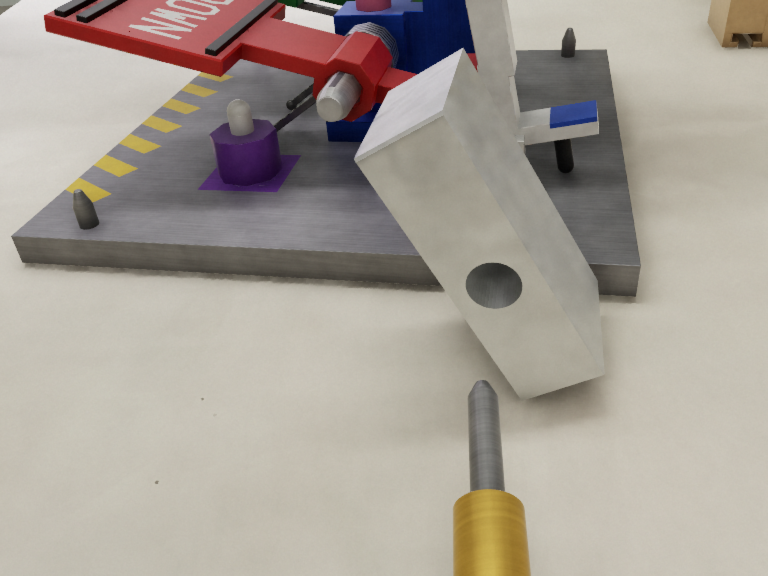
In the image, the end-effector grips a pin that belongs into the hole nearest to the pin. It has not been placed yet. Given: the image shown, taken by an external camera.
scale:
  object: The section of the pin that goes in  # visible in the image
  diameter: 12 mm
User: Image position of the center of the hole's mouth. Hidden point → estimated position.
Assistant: [493, 286]
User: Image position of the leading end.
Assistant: [482, 384]
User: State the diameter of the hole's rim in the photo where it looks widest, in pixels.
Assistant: 57
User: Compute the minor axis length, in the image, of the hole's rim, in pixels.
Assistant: 46
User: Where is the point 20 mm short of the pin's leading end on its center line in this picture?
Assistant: [486, 465]
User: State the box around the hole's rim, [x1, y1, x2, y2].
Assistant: [465, 262, 522, 308]
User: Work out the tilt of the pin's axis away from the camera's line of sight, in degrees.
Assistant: 46
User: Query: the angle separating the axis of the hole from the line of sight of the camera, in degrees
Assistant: 35
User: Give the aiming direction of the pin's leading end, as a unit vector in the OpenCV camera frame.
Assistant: [0.07, -0.62, 0.79]
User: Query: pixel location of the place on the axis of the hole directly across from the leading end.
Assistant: [481, 384]
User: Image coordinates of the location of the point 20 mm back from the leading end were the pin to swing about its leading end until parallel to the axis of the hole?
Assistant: [472, 461]
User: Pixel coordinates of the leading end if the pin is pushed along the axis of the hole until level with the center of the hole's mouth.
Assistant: [494, 286]
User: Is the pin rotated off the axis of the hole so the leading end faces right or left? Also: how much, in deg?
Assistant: 7° left
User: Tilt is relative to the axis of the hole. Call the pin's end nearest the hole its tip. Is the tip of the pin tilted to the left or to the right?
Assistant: The tip is tilted to the left.
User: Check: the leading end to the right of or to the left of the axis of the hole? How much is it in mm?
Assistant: 0.1 mm right
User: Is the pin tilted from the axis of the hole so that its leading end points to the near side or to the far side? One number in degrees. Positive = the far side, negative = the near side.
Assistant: -2
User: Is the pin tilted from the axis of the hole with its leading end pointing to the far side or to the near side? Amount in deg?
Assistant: 2° to the near side
